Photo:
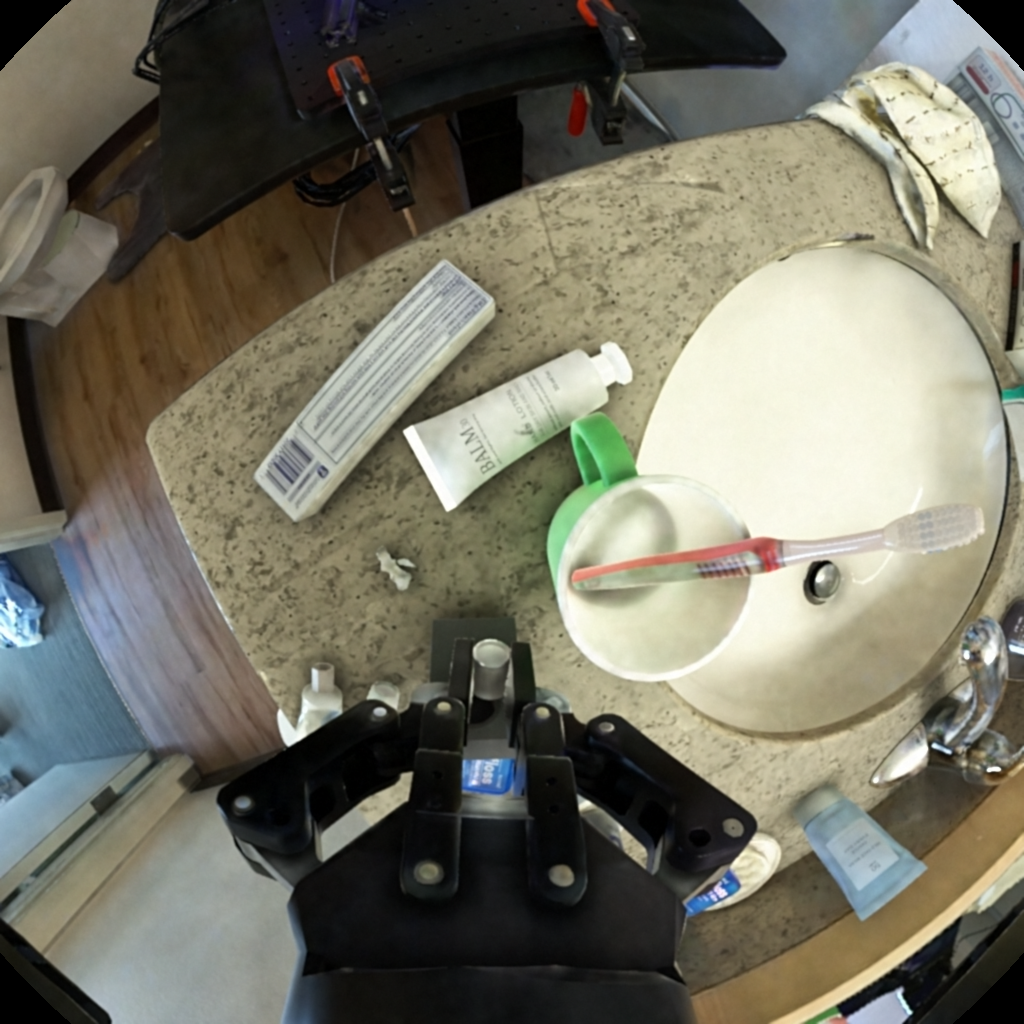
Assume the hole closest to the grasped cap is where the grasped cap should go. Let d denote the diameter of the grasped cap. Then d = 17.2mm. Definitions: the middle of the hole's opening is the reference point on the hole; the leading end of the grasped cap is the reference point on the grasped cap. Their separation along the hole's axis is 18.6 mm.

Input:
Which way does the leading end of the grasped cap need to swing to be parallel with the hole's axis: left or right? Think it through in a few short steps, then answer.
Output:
Leading end at [489, 683]
10 mm back along its center line: [491, 666]
If it were straight, that would be at [489, 669]
The difference has a component of 1.9 px right
At about 2.69 px/mm, that's 1.9 / 2.69 = 0.7 mm
Its rear end leans asin(0.7 / 10) = 4° that way, so its leading end points left
Final answer: Right
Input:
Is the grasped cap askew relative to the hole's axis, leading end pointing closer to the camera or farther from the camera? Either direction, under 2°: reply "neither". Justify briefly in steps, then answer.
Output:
Leading end at [489, 683]
10 mm back along its center line: [491, 666]
If it were straight, that would be at [489, 669]
The difference has a component of 3.2 px farther from the camera
At about 2.23 px/mm, that's 3.2 / 2.23 = 1.4 mm
Its rear end leans asin(1.4 / 10) = 8° that way, so its leading end points closer to the camera
Final answer: Closer
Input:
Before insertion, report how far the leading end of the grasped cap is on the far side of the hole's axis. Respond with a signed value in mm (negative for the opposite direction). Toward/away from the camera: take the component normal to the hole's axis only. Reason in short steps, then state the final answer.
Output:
Leading end at [489, 683], hole at [472, 703]
Gap along the axis ≈ 18.6 mm
Pushed straight in, it lands at [489, 705]
Its miss has a component of 2.9 px closer to the camera
Scale that way ≈ 2.04 px/mm
Offset = 2.9 / 2.04 = 1.4 mm
Final answer: -1.4
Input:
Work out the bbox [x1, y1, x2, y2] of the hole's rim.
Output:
[447, 683, 495, 724]
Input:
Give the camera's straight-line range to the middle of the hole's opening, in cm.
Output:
20.1 cm
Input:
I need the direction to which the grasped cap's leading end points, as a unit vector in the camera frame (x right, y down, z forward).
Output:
[-0.09, 0.87, 0.49]
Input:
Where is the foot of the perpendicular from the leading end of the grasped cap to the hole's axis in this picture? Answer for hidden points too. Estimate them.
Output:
[470, 681]
